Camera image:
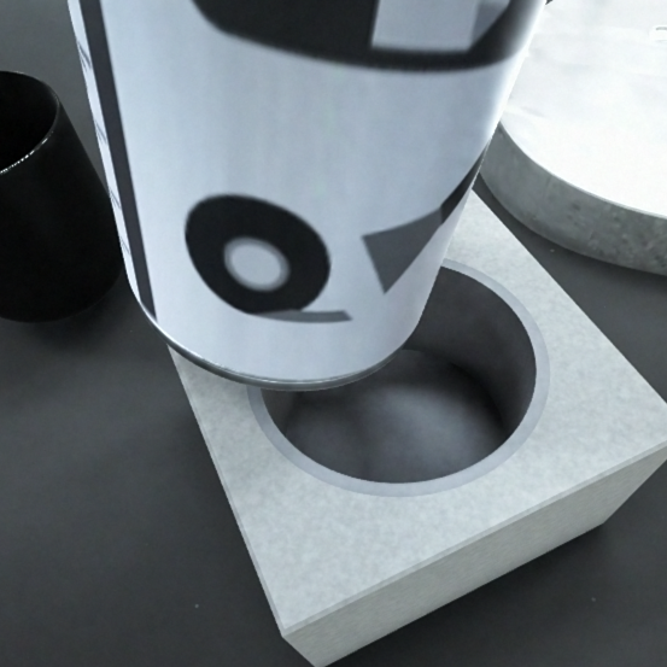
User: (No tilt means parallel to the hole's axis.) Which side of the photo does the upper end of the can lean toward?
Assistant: The right.
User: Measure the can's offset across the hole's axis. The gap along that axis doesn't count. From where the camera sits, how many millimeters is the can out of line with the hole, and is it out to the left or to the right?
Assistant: 19.7 mm, to the left
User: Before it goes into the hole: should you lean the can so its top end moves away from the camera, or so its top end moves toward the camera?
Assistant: toward
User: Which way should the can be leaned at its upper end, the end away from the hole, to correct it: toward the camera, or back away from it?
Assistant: Toward the camera
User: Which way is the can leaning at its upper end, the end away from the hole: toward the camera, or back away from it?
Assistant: Back away from it
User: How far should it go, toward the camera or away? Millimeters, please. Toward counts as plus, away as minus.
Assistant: +12.5 mm
